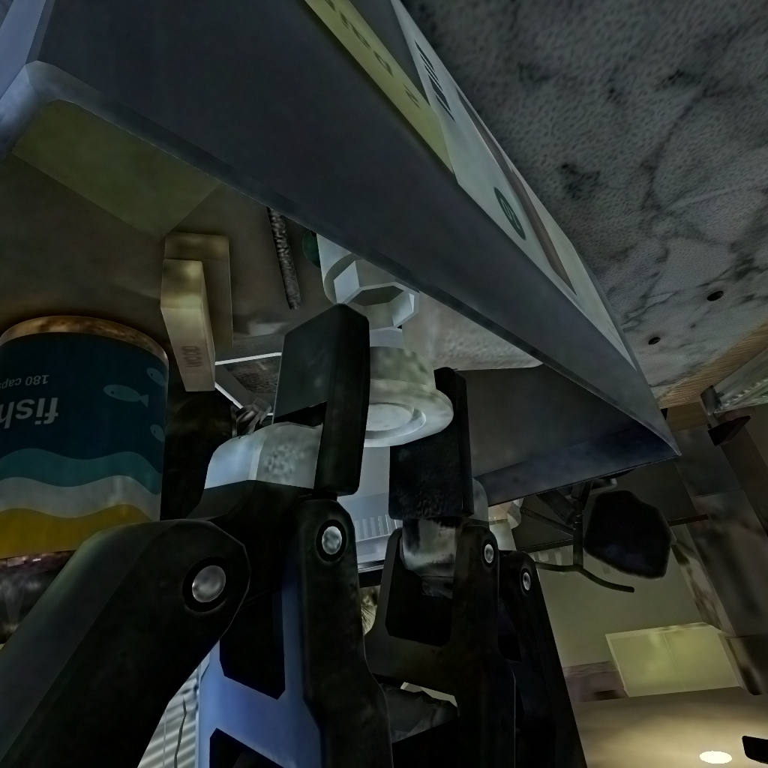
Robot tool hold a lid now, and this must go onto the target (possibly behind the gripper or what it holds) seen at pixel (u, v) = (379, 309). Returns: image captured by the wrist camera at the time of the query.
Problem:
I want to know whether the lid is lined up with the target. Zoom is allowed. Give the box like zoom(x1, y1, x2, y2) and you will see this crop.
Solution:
zoom(230, 230, 480, 480)
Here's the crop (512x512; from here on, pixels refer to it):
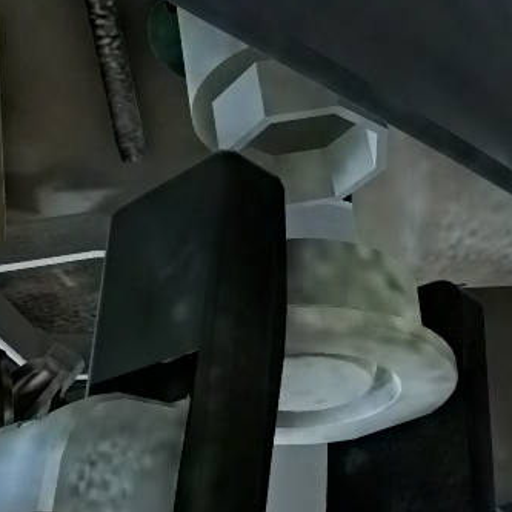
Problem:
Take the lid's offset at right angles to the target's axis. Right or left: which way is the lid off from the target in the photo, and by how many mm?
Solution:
Left, 4.0 mm
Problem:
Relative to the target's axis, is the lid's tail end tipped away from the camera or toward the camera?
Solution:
toward
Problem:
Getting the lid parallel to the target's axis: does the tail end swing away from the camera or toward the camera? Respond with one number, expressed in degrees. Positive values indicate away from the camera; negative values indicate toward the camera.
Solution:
3
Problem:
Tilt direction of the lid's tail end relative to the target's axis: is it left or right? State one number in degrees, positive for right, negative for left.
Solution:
-7
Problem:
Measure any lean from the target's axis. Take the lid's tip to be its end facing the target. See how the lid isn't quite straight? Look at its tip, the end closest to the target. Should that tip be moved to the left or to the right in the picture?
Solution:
Left
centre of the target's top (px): [306, 162]
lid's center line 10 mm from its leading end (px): [302, 376]
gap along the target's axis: 19.8 mm
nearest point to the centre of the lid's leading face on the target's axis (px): [332, 297]
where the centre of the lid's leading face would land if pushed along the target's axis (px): [275, 164]
